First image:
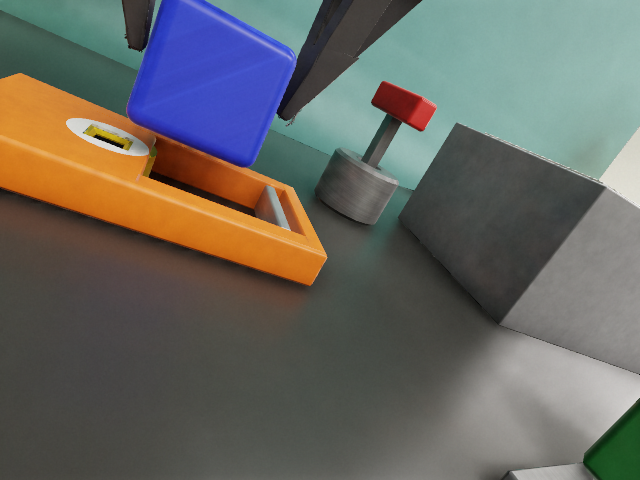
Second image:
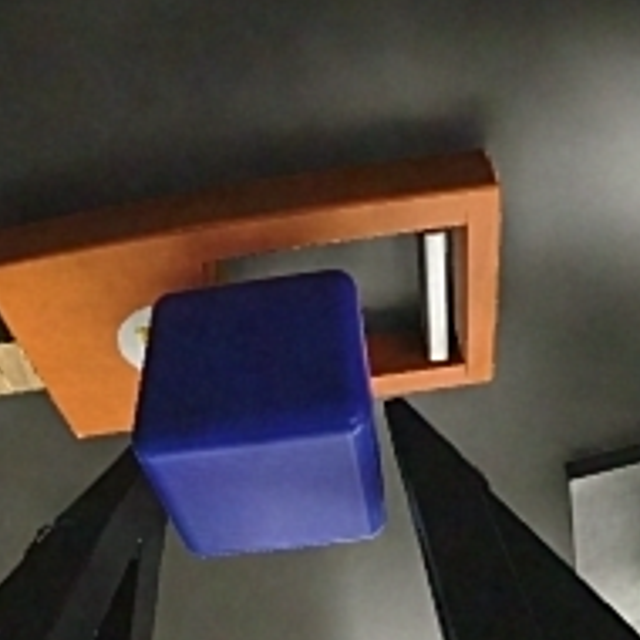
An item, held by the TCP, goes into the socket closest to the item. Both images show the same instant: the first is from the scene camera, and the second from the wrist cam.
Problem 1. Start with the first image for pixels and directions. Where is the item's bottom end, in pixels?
(190, 138)
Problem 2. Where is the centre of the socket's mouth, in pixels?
(226, 183)
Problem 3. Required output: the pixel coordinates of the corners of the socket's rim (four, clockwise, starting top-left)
(155, 135), (284, 189), (305, 235), (139, 174)
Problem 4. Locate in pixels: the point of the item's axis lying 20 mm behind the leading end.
(211, 83)
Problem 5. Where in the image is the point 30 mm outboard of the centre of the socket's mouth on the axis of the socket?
(261, 106)
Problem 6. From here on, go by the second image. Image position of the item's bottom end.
(267, 343)
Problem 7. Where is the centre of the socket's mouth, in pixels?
(344, 317)
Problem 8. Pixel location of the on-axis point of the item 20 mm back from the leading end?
(267, 414)
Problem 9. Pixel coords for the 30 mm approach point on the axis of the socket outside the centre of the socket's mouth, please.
(357, 426)
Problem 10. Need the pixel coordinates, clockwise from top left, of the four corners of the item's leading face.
(154, 290), (348, 261), (367, 390), (200, 411)
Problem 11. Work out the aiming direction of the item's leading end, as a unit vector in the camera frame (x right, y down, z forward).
[-0.06, -0.73, 0.68]
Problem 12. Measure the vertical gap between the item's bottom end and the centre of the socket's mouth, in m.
0.0089
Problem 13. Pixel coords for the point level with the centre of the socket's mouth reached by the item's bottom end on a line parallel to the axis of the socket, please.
(266, 313)
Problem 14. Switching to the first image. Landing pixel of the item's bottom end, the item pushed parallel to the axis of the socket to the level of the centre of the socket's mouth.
(181, 160)
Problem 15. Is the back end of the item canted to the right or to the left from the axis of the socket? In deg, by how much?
1.0° left
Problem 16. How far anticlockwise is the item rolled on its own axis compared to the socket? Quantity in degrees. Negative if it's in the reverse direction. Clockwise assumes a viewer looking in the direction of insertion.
0.0
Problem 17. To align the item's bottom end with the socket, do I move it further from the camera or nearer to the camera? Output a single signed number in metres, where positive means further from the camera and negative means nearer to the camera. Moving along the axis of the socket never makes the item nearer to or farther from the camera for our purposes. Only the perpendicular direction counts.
-0.0029
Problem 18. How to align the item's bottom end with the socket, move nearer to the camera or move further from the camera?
Nearer
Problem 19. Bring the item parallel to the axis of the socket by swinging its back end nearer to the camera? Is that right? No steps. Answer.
Yes
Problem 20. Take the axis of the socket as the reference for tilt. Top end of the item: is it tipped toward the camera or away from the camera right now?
away
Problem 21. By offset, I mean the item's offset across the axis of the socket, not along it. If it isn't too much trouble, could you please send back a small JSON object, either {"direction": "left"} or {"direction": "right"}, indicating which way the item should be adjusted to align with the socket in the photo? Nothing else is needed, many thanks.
{"direction": "right"}
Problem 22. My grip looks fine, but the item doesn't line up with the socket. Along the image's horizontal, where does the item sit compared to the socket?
To the left of it.
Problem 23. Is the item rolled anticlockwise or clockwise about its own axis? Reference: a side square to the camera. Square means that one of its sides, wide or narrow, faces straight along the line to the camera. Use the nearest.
Anticlockwise
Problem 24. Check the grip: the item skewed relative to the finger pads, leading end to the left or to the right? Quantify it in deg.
0.7° left
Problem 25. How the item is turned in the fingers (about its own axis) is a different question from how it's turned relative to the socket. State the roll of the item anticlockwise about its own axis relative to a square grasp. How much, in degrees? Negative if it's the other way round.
-1.5
